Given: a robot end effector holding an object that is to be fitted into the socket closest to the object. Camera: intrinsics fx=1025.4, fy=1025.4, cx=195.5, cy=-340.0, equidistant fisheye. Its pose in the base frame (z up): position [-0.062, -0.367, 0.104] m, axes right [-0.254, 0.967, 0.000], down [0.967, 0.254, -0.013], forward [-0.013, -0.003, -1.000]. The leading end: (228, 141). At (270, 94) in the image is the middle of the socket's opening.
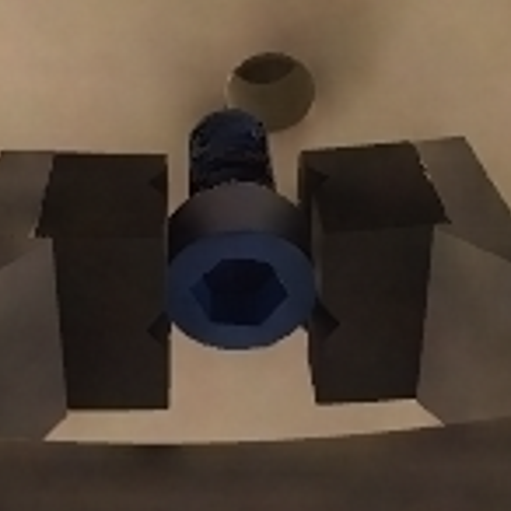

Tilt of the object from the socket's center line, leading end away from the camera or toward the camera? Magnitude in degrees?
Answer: toward, 0.7 degrees
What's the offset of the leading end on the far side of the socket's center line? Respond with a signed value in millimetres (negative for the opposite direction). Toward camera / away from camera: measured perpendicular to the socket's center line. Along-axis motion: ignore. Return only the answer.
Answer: 4.2
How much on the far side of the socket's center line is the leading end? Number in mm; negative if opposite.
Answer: 4.2
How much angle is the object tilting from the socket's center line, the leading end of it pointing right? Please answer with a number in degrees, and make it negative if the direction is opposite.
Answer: 0.2
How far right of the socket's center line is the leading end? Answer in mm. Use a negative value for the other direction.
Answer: -4.9
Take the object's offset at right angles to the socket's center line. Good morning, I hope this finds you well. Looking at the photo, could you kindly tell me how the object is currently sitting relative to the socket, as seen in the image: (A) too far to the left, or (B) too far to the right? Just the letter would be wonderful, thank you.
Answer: A
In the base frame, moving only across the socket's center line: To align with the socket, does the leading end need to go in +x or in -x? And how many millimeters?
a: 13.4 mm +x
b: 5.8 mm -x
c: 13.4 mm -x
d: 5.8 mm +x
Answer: b
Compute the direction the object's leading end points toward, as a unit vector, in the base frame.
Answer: [-0.01, 0.00, -1.00]
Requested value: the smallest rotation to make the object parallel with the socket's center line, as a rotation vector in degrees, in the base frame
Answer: [0, -1, 0]
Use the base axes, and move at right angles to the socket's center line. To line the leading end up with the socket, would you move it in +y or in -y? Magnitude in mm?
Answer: +y, 3.0 mm
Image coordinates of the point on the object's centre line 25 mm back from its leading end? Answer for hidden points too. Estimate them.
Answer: (236, 272)
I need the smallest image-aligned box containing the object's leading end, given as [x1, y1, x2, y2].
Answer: [189, 107, 267, 174]
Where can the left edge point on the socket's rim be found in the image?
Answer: (226, 99)
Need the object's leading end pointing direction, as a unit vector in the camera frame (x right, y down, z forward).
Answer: [0.00, 0.00, 1.00]
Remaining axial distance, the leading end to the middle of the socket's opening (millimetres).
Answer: 1.7 mm
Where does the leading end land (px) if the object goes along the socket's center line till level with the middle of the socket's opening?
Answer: (227, 134)
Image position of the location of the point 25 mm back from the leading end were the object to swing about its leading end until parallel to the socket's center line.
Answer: (237, 269)
